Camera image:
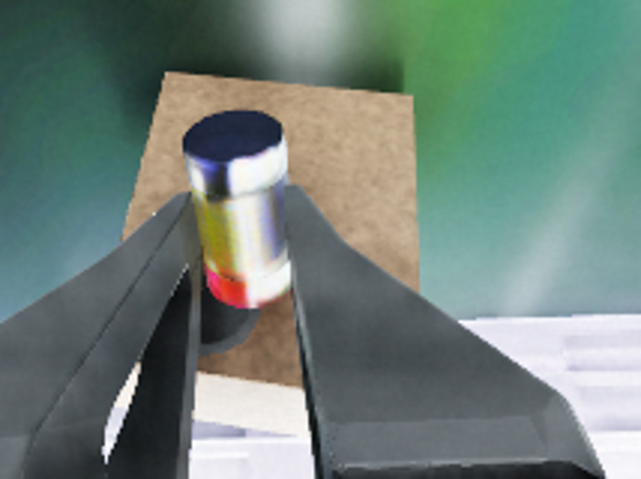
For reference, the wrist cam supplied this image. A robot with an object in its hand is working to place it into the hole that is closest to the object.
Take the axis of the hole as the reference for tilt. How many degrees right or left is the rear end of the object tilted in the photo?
4° left.
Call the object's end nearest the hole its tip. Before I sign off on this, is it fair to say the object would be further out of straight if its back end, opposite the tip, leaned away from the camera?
Yes
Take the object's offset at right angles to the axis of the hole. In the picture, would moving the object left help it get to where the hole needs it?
Yes
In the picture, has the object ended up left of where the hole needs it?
No
